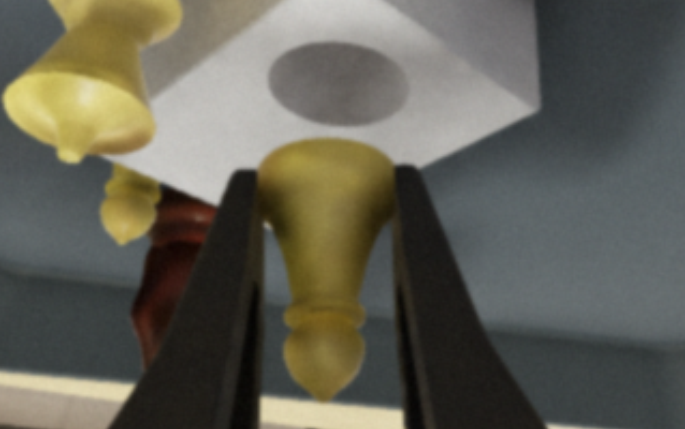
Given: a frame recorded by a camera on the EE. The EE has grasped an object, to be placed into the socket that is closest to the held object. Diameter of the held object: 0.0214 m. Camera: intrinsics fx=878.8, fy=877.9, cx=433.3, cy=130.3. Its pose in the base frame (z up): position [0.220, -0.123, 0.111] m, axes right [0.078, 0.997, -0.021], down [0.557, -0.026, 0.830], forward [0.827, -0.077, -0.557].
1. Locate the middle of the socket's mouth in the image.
(339,87)
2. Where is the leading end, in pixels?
(328,174)
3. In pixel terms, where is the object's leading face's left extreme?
(255,172)
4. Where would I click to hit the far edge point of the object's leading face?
(324,209)
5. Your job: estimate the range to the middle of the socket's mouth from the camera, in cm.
14.3 cm
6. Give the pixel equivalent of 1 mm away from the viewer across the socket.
3.7
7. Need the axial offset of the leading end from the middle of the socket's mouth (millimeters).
17 mm
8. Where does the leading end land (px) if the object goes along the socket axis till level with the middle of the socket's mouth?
(337,86)
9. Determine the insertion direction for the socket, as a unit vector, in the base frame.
[0.00, 0.00, -1.00]
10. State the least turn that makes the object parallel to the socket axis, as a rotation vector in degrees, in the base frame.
[4, 0, 0]
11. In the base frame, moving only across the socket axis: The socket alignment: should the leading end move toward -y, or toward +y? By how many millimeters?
0 mm
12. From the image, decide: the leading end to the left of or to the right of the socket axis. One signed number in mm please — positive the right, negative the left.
0
